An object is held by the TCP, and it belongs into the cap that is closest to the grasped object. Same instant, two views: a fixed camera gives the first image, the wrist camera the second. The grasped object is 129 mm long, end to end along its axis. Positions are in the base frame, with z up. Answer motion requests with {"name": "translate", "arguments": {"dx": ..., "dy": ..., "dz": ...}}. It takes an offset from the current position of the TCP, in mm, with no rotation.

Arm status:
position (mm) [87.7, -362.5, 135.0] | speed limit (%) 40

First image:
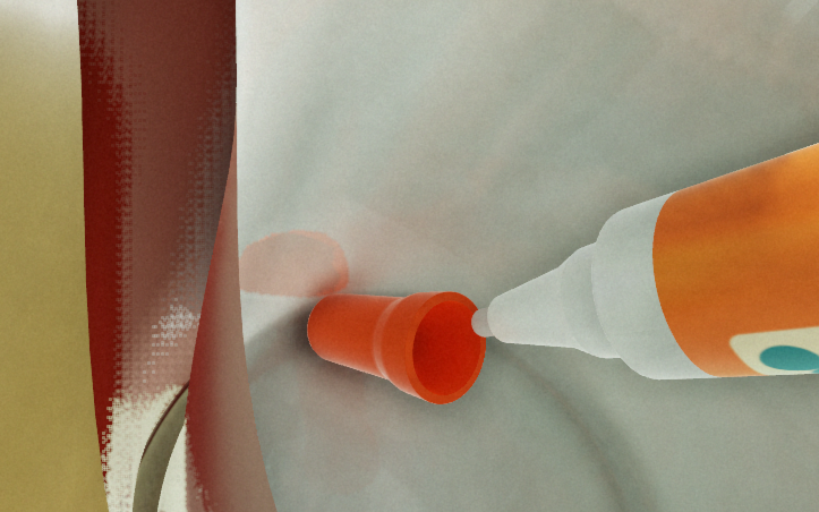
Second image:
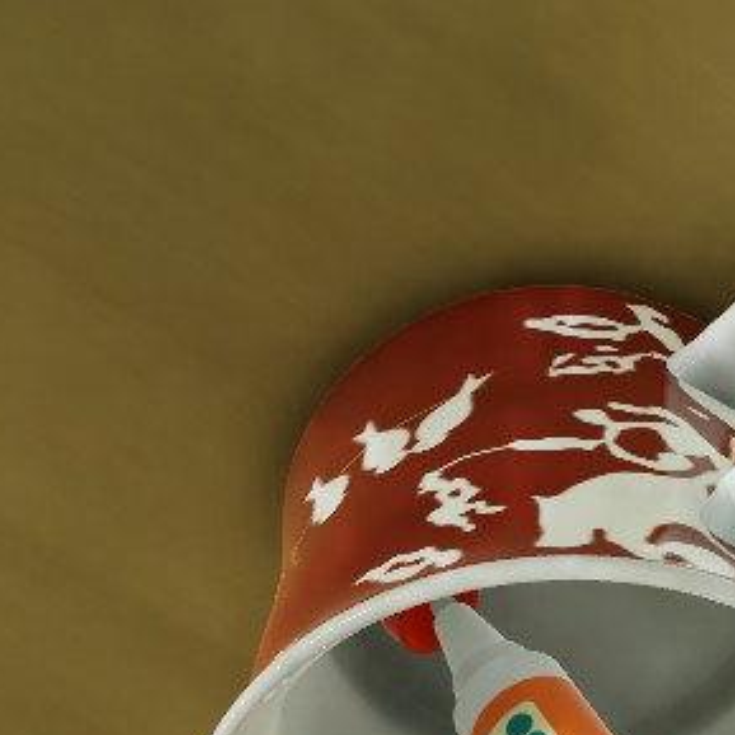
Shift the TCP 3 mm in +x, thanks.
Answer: {"name": "translate", "arguments": {"dx": 3.0, "dy": 0.0, "dz": 0.0}}
